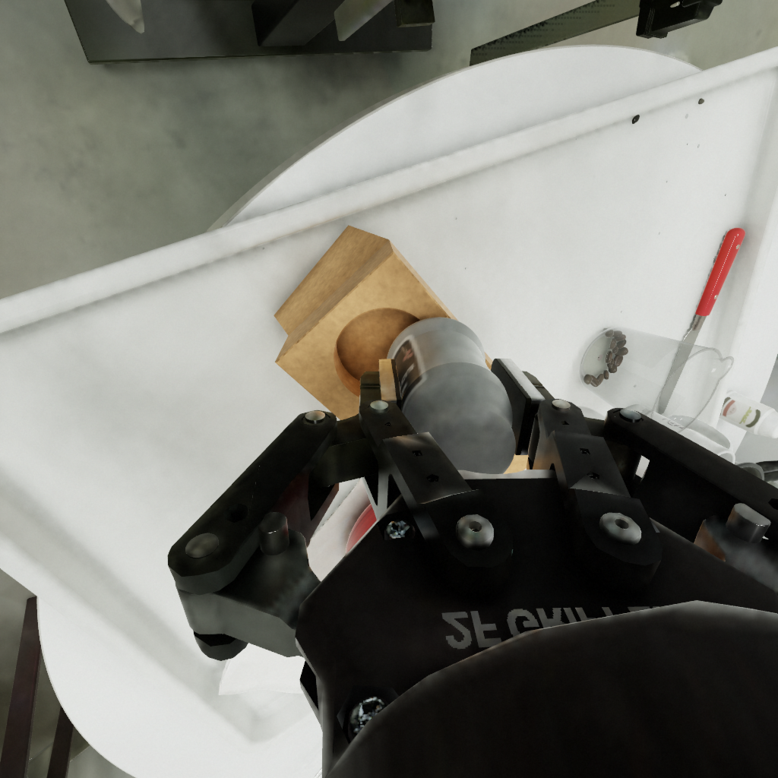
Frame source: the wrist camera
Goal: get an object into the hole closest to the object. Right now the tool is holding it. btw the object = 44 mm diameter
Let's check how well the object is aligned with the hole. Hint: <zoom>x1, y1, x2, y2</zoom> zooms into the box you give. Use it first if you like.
<zoom>340, 230, 640, 530</zoom>
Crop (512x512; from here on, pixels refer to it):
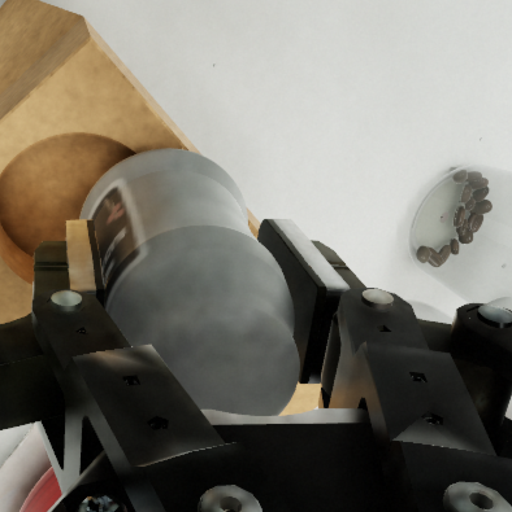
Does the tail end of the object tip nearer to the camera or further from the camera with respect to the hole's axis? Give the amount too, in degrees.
0°
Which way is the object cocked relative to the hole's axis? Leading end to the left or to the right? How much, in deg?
left, 1°
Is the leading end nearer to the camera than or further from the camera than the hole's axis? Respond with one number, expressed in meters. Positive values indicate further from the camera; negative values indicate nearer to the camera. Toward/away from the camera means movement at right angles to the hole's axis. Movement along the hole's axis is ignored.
0.006
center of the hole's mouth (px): [77, 218]
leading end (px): [161, 228]
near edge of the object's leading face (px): [145, 149]
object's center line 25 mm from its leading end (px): [178, 271]
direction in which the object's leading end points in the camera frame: [-0.06, -0.44, 0.89]
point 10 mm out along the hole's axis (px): [78, 233]
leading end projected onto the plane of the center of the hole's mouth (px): [159, 222]
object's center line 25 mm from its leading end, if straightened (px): [177, 272]
